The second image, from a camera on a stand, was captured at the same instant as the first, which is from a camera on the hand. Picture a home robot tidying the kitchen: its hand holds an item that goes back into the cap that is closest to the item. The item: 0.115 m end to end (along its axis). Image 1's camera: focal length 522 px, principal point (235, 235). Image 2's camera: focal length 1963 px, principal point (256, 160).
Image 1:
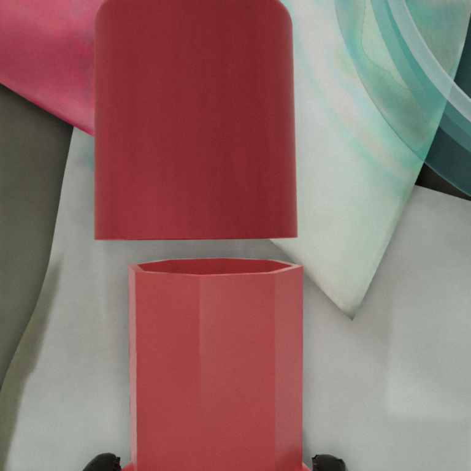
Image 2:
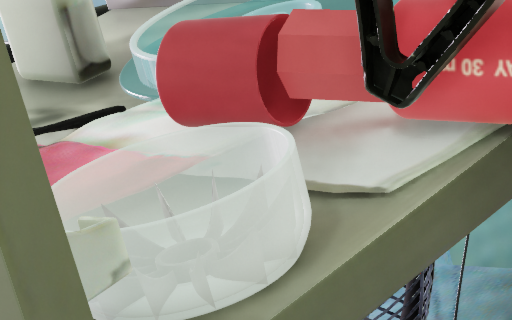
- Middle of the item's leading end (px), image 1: (214, 265)
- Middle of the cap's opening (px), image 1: (197, 238)
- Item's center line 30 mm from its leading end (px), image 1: (214, 446)
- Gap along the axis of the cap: 0.4 cm
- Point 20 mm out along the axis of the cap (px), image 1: (198, 357)

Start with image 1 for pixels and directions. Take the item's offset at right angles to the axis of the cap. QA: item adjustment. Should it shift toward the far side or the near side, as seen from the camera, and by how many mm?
Far side, 4 mm

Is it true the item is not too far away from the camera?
Yes
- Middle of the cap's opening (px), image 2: (286, 70)
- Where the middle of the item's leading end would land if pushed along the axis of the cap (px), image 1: (213, 238)

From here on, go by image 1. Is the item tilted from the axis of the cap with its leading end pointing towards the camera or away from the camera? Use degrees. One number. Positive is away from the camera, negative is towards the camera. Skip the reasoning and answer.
-3

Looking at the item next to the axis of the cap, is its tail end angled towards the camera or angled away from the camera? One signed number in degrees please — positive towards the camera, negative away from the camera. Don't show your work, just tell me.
-3
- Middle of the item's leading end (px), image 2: (301, 54)
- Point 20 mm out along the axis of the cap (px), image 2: (343, 68)

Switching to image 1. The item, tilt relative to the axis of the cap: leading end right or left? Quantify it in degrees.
Right, 1 degree
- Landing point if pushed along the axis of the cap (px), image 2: (288, 54)
